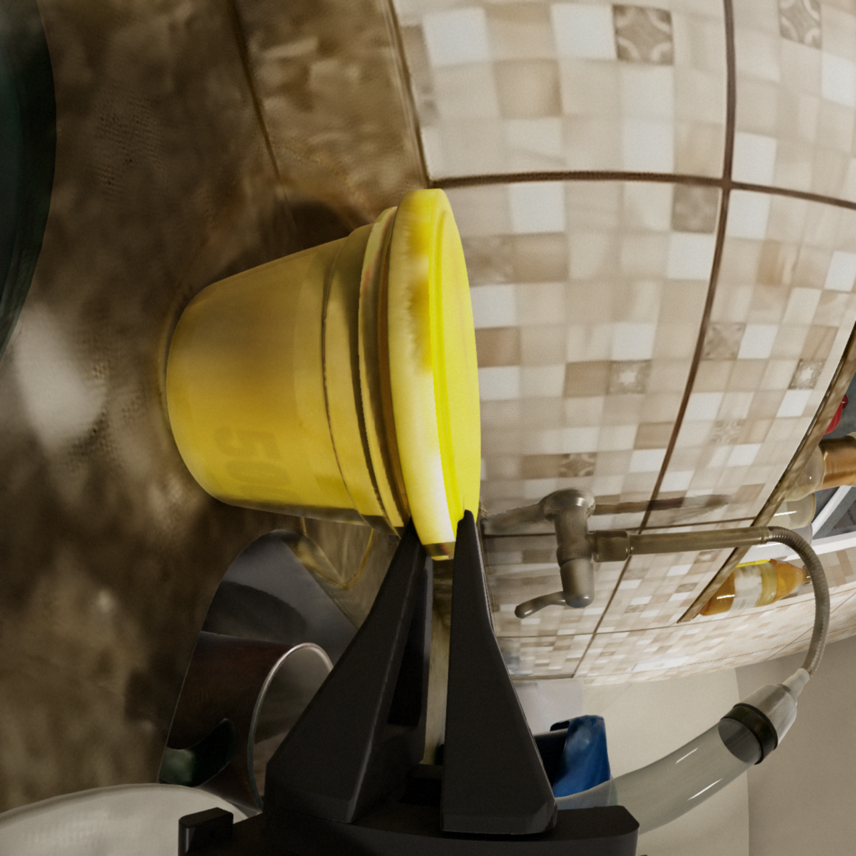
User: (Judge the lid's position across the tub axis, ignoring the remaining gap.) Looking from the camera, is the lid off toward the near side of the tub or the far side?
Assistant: Near side
